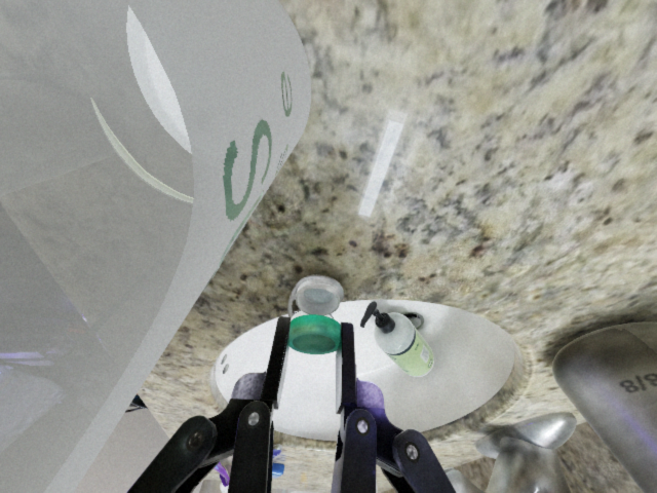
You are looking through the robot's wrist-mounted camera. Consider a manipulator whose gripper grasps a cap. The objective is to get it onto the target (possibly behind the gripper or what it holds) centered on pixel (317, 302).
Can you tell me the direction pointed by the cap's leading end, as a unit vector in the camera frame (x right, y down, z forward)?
[0.03, -0.68, 0.73]
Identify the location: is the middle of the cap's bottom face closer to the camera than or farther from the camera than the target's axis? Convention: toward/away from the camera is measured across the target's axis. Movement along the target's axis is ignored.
farther
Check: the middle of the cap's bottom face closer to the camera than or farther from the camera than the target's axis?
farther
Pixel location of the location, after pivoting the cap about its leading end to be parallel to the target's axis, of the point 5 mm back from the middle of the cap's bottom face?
(314, 336)
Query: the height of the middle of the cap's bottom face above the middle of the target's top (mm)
12.4 mm
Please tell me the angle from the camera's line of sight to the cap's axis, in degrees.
63.4 deg
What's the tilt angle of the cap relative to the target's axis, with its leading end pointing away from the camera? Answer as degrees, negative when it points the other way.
-6.6
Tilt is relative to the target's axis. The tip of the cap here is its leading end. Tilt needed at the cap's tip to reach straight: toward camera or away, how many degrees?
Away, 6.6°
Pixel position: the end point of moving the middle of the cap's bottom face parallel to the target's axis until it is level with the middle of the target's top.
(316, 310)
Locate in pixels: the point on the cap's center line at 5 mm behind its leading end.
(314, 336)
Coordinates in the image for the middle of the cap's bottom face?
(315, 328)
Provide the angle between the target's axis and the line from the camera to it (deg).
50.8 deg
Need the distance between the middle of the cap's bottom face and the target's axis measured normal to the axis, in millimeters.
7.3 mm
